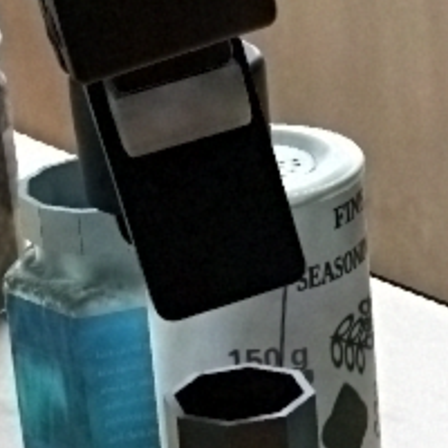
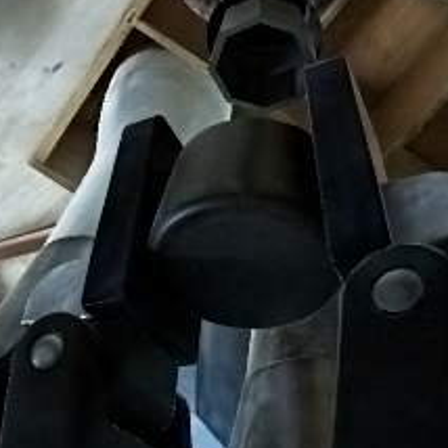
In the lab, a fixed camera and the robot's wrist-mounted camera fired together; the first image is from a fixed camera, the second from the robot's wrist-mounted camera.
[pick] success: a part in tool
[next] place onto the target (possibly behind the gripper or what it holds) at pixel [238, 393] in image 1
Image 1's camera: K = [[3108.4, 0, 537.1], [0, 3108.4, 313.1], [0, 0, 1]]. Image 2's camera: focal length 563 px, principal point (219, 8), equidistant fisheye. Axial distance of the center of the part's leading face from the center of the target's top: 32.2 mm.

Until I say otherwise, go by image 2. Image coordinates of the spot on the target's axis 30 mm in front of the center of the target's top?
(256, 149)

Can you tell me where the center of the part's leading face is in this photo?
(255, 188)

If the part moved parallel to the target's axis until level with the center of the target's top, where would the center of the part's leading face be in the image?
(262, 92)

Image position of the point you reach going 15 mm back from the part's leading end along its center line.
(249, 255)

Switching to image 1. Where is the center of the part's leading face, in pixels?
(179, 185)

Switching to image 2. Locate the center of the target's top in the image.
(262, 67)

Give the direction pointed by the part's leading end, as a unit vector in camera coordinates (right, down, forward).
[0.11, -0.35, 0.93]

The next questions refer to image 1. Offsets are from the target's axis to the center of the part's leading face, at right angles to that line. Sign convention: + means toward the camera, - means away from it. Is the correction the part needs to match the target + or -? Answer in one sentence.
The correction is +.

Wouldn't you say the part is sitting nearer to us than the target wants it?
No

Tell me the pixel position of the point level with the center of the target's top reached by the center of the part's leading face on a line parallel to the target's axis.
(198, 393)
